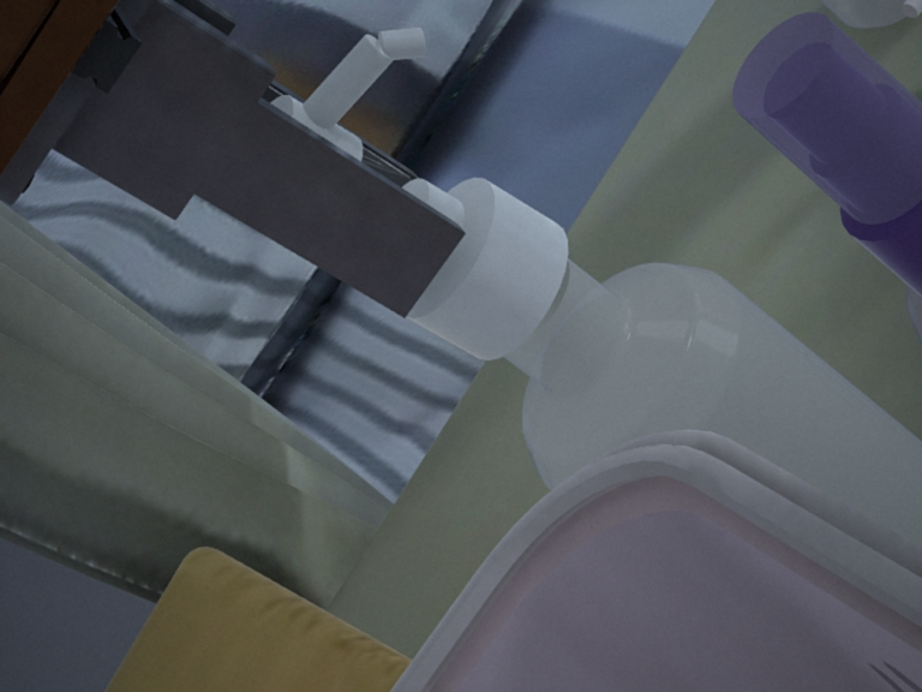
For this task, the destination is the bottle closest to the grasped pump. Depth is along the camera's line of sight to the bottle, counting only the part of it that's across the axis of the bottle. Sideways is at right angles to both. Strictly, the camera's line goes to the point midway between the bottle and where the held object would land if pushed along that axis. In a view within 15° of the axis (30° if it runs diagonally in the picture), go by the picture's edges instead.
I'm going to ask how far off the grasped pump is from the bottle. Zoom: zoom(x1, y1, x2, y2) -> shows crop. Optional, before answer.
zoom(420, 170, 740, 490)
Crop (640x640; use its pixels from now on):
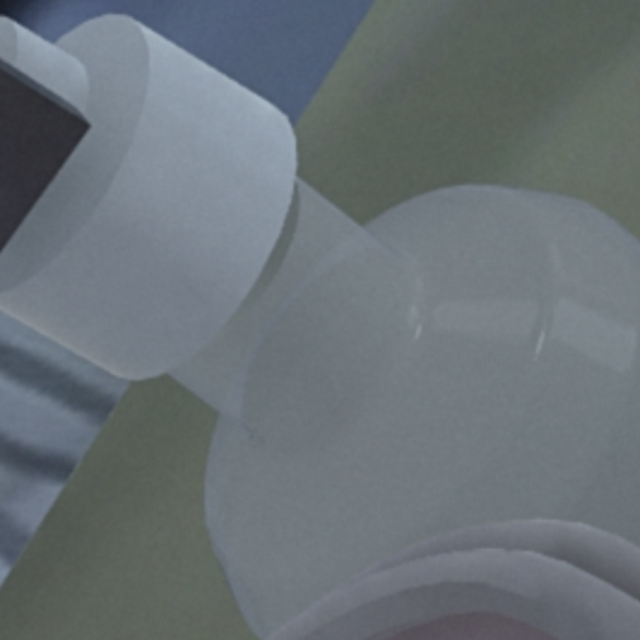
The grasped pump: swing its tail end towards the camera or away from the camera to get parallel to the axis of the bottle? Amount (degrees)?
1° towards
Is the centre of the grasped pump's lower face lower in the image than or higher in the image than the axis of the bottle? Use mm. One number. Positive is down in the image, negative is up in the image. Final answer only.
0
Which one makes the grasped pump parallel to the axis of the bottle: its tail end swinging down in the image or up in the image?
Up
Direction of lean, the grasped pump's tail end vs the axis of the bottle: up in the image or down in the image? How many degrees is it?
4° down
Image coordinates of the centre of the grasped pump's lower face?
(198, 243)
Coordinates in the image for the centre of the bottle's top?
(326, 348)
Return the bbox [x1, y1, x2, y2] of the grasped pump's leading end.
[96, 106, 305, 381]
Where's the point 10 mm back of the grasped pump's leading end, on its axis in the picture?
(104, 182)
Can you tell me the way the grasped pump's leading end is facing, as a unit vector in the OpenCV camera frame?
[0.75, 0.47, 0.46]
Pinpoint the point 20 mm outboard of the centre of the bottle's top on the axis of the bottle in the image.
(156, 217)
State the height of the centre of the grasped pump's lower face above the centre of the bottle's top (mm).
15
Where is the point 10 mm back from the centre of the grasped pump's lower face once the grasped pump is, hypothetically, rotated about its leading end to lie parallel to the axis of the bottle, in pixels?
(111, 176)
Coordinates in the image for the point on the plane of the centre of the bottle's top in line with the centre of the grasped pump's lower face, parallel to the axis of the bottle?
(329, 343)
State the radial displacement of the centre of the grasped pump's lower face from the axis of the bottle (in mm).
0
